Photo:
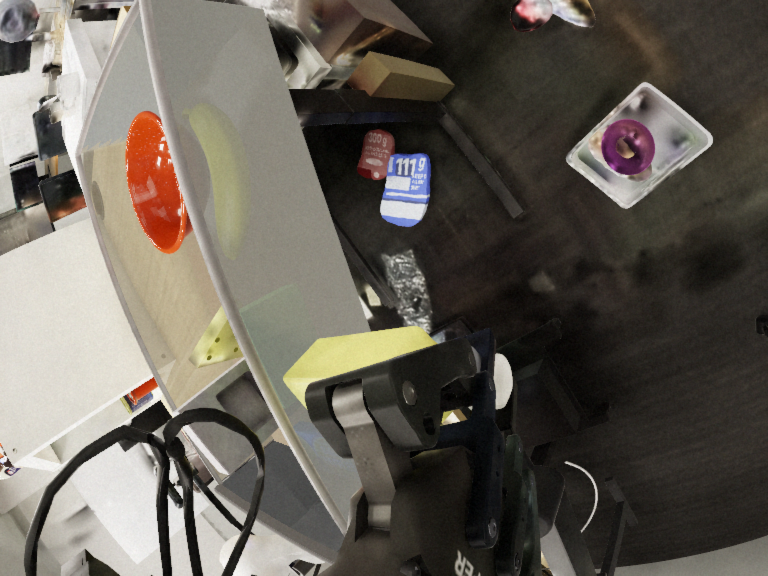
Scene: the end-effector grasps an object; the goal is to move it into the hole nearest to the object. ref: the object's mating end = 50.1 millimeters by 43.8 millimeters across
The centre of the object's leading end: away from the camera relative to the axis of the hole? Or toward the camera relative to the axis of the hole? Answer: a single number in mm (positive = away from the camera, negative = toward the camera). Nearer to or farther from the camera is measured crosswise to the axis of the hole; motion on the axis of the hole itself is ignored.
7.6
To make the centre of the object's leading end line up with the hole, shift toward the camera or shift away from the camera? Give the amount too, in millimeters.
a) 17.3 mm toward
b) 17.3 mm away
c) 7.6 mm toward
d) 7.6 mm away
c
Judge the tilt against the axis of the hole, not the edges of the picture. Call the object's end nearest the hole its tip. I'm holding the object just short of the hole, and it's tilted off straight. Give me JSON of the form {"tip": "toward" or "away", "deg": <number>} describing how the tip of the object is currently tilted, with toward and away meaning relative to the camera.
{"tip": "toward", "deg": 2}
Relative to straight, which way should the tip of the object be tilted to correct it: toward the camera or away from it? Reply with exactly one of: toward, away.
away
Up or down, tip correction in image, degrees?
Down 10°
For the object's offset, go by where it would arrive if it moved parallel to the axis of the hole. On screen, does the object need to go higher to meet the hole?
No
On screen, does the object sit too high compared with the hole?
Yes
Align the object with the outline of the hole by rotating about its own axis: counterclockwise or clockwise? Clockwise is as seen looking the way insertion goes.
clockwise
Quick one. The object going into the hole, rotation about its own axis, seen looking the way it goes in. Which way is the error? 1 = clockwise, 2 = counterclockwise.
2
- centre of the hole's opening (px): (248, 404)
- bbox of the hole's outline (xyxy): [214, 368, 280, 440]
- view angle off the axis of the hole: 23 degrees
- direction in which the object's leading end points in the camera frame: [-0.74, 0.18, 0.65]
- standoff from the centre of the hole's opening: 116.5 mm
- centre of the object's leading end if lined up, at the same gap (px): (312, 388)
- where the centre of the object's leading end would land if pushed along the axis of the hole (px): (254, 400)
